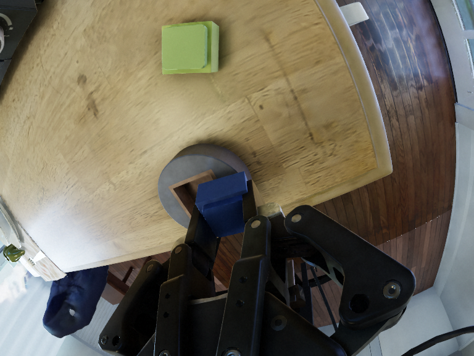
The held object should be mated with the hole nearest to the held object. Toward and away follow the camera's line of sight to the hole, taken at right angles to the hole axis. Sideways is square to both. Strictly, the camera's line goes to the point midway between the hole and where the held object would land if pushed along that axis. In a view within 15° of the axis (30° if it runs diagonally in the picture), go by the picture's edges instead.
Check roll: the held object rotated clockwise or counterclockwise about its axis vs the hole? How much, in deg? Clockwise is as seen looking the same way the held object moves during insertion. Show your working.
Across its leading end, its midline runs from (207,201) to (250,189)
Matched to the hole, that would run from (208,203) to (249,186)
So it's rolled about 9° clockwise
=> clockwise, 9°
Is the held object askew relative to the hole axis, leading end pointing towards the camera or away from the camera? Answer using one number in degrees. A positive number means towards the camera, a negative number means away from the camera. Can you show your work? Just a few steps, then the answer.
Leading end at (228,195)
20 mm back along its center line: (229,216)
If it were straight, that would be at (223,213)
The difference has a component of 0.8 px away from the camera
At about 1.25 px/mm, that's 0.8 / 1.25 = 0.6 mm
Its back end leans asin(0.6 / 20) = 2° that way, so its leading end points towards the camera
=> 2
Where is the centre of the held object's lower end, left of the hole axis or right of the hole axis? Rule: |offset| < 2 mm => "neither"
right
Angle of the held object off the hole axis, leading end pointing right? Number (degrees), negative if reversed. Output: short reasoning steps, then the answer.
Leading end at (228,195)
20 mm back along its center line: (229,216)
If it were straight, that would be at (223,213)
The difference has a component of 6.5 px right
At about 1.63 px/mm, that's 6.5 / 1.63 = 4.0 mm
Its back end leans asin(4.0 / 20) = 12° that way, so its leading end points left
=> -12
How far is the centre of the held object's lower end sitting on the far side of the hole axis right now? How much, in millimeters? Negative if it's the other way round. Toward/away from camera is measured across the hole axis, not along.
-15.9
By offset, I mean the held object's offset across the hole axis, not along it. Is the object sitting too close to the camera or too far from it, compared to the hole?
Too close
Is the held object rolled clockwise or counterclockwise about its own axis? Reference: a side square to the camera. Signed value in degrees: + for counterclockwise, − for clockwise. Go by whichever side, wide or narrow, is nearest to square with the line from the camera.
18
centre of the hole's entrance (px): (201,199)
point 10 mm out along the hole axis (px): (198,207)
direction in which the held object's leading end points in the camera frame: [-0.04, -0.57, 0.82]
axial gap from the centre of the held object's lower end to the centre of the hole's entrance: 5.0 mm
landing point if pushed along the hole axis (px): (229,191)
